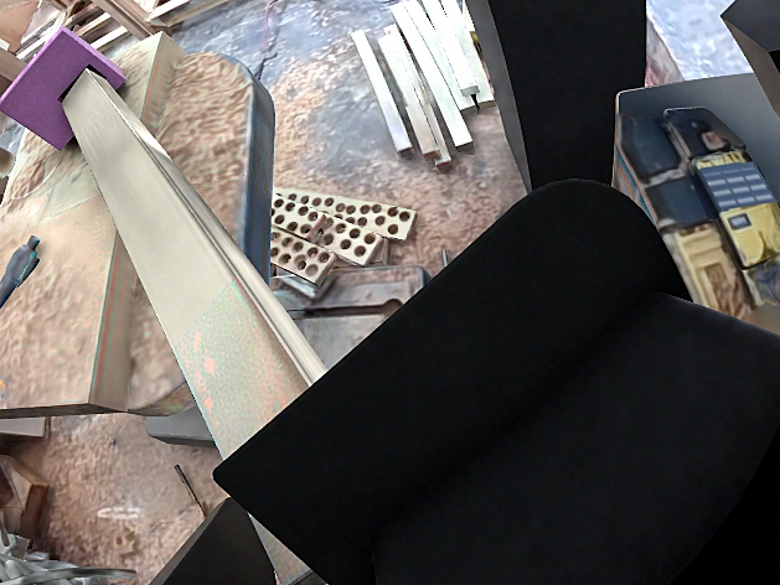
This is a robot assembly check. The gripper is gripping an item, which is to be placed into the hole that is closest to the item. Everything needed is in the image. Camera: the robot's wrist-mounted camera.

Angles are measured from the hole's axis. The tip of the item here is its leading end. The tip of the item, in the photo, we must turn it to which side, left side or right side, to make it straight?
right

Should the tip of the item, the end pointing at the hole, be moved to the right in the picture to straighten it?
Yes

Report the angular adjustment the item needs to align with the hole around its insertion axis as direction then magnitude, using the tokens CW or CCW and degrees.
CW 7

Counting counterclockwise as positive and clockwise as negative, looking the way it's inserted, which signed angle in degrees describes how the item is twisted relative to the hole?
7°

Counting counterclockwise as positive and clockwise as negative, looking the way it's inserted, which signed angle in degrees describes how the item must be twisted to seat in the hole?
-7°

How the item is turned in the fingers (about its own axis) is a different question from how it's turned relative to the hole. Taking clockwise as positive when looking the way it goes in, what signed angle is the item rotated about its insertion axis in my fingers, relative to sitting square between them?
-7°
